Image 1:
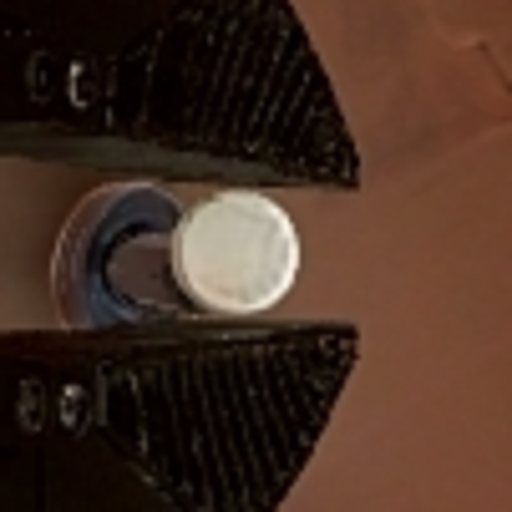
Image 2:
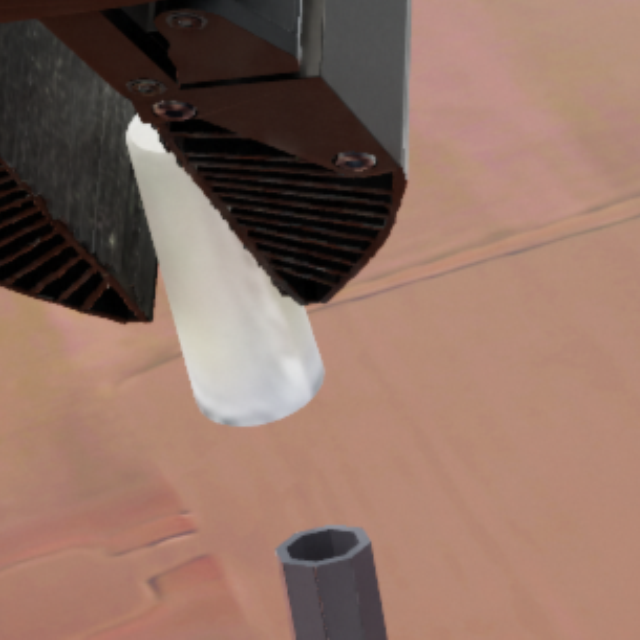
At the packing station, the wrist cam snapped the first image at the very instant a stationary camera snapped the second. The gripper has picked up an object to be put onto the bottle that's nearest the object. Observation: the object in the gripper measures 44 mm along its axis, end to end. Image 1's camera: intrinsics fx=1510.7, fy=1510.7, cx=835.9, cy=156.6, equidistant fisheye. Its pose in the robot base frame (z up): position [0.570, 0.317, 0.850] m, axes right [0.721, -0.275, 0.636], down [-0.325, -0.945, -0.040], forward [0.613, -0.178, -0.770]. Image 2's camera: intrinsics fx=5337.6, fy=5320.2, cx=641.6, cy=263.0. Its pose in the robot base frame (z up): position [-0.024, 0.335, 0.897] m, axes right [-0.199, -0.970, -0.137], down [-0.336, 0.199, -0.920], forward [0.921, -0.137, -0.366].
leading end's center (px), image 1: [228, 253]
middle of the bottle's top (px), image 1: [199, 275]
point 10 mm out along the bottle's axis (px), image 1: [215, 277]
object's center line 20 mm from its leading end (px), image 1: [232, 253]
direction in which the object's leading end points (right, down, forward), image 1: [-0.42, 0.06, 0.91]
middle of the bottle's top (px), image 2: [322, 545]
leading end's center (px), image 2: [260, 384]
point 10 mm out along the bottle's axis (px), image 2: [310, 477]
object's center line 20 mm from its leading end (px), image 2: [224, 265]
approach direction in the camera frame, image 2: [0.14, 0.92, 0.37]
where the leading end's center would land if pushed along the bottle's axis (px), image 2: [290, 554]
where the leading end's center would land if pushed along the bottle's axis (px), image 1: [185, 251]
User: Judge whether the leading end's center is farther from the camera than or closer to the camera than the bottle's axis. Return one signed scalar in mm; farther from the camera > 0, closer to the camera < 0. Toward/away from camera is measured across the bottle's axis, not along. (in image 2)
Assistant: -1
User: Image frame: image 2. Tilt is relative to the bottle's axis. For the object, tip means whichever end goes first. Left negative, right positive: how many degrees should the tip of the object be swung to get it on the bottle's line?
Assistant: -5.1°
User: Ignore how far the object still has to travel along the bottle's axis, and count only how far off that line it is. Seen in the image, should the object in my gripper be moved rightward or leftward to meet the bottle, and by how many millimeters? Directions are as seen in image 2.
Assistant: Rightward, 4 mm
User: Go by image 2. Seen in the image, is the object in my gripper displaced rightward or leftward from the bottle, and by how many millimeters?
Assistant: Leftward, 4 mm
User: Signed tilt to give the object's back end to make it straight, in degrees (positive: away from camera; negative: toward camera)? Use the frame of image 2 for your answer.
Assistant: +14.1°
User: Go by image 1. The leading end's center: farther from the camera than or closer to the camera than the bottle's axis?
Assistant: closer
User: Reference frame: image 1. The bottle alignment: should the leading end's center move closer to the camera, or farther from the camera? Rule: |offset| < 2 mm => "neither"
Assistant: farther
